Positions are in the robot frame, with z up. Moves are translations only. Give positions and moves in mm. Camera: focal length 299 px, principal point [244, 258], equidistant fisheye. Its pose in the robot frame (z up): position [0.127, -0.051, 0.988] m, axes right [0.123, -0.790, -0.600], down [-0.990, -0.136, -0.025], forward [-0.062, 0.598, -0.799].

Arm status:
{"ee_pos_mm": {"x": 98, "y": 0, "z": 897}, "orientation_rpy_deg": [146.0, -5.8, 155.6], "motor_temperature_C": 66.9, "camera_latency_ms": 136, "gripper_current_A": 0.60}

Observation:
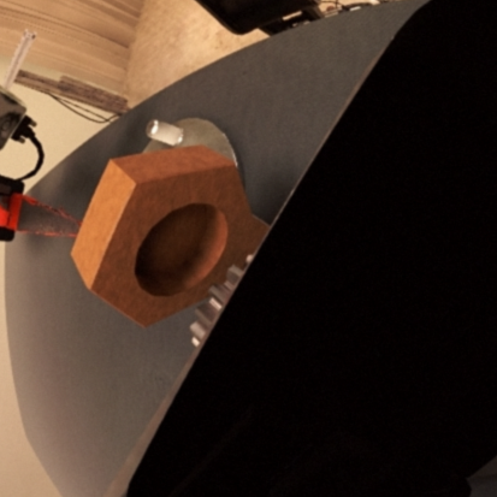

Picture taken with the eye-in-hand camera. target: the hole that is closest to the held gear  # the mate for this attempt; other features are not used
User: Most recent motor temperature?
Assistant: 66.9 C
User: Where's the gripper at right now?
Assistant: {"x": 98, "y": 0, "z": 897}
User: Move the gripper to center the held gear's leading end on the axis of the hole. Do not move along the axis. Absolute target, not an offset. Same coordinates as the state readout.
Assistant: {"x": 100, "y": -1, "z": 903}
